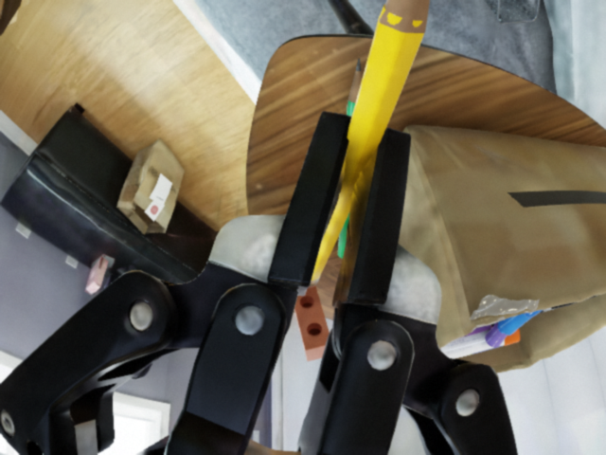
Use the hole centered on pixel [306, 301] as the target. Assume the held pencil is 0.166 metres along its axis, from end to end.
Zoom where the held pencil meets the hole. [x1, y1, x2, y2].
[270, 230, 370, 330]
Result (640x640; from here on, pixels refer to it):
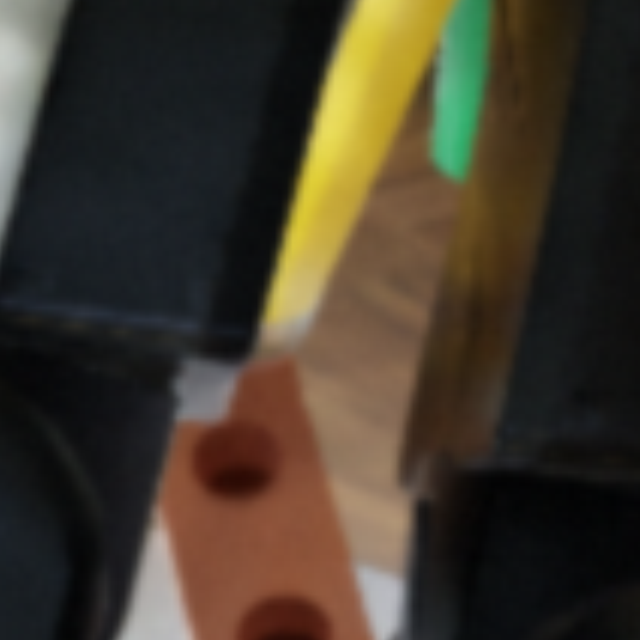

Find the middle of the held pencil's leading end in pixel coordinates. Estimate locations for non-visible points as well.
(254,339)

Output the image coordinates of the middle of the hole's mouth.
(236,459)

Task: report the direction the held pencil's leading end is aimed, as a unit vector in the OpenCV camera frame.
[-0.07, 0.41, 0.91]

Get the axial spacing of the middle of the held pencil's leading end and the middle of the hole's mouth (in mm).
11 mm

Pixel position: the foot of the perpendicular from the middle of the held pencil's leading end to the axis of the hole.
(231,410)

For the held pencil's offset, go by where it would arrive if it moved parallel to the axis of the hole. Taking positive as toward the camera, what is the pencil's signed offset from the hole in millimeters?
-7 mm

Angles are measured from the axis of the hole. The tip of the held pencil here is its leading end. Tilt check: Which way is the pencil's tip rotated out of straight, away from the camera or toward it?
The tip is rotated 12° away from the camera.

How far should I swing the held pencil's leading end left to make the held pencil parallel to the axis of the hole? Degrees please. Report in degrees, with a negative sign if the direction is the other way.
-6

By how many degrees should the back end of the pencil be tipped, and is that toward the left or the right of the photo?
6°, toward the left.

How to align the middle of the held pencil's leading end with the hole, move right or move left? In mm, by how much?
left, 2 mm
